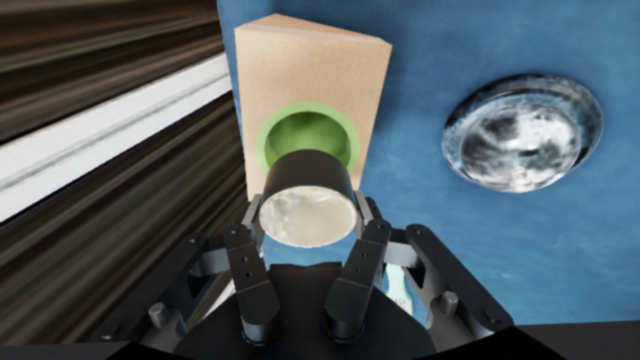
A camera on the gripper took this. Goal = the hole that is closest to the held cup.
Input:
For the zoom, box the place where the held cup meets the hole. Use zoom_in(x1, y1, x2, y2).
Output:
zoom_in(160, 90, 360, 290)
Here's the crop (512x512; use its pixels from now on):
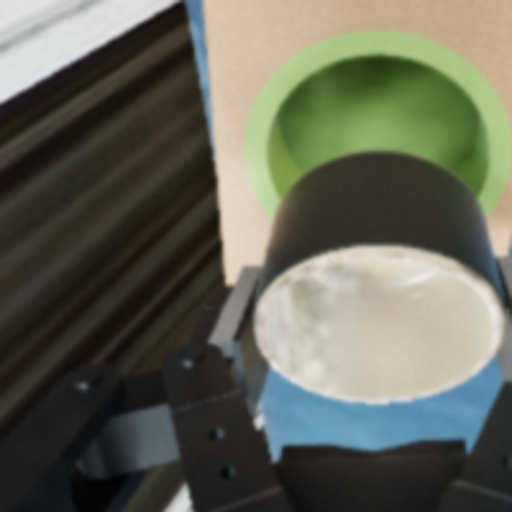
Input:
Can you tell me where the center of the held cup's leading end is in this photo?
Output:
(380, 215)
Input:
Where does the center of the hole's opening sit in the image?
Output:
(379, 162)
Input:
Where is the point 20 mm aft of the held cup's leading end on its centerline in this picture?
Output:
(380, 268)
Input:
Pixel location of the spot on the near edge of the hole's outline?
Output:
(379, 54)
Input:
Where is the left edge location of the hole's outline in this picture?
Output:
(267, 161)
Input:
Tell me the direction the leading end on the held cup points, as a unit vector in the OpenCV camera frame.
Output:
[-0.03, -0.70, 0.71]
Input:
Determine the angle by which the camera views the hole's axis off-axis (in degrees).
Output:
30
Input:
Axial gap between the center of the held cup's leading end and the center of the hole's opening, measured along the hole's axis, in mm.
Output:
6.9 mm
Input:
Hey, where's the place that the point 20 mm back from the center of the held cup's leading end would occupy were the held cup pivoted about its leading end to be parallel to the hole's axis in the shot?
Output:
(380, 259)
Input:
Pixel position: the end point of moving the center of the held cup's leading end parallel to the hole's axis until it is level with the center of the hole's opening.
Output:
(380, 201)
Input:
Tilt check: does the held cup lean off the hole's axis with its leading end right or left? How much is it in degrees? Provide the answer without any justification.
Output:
0°
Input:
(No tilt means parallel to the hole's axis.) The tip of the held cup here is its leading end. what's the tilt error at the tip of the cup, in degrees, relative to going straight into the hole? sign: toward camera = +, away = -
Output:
+9°
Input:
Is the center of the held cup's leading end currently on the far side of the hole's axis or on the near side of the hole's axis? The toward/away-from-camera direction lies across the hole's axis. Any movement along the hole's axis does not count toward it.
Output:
far side
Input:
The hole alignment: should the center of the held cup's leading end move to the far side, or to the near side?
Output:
near side
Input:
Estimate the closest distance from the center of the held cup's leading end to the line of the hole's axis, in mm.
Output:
13.0
